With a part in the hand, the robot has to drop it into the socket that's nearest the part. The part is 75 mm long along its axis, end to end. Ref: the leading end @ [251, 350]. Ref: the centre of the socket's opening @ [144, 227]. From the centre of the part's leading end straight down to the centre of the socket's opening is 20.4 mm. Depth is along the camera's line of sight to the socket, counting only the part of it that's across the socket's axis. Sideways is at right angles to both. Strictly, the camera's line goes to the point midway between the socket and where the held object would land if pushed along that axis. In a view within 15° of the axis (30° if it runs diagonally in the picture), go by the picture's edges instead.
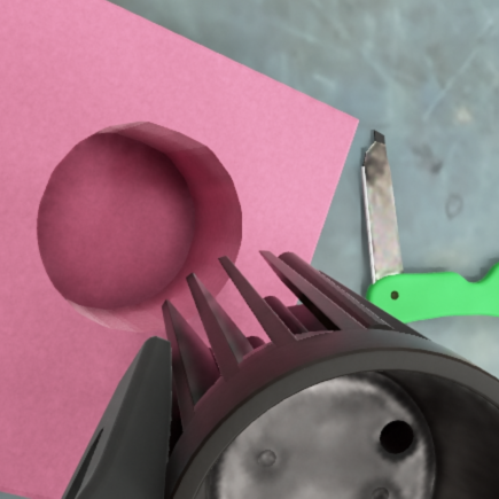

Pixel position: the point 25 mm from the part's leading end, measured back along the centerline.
[277, 395]
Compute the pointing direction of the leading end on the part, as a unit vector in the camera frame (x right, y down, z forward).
[-0.15, -0.15, 0.98]
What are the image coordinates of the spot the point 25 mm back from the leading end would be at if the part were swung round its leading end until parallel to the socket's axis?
[305, 378]
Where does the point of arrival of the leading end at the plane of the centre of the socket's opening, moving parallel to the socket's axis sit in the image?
[218, 333]
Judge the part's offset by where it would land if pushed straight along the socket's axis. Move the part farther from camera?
No
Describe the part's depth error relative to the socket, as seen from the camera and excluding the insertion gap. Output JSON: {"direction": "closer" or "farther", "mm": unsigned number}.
{"direction": "farther", "mm": 25.5}
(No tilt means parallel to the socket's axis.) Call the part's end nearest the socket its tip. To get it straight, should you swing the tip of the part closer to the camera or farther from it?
closer
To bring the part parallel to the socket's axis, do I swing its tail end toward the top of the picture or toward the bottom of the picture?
Up
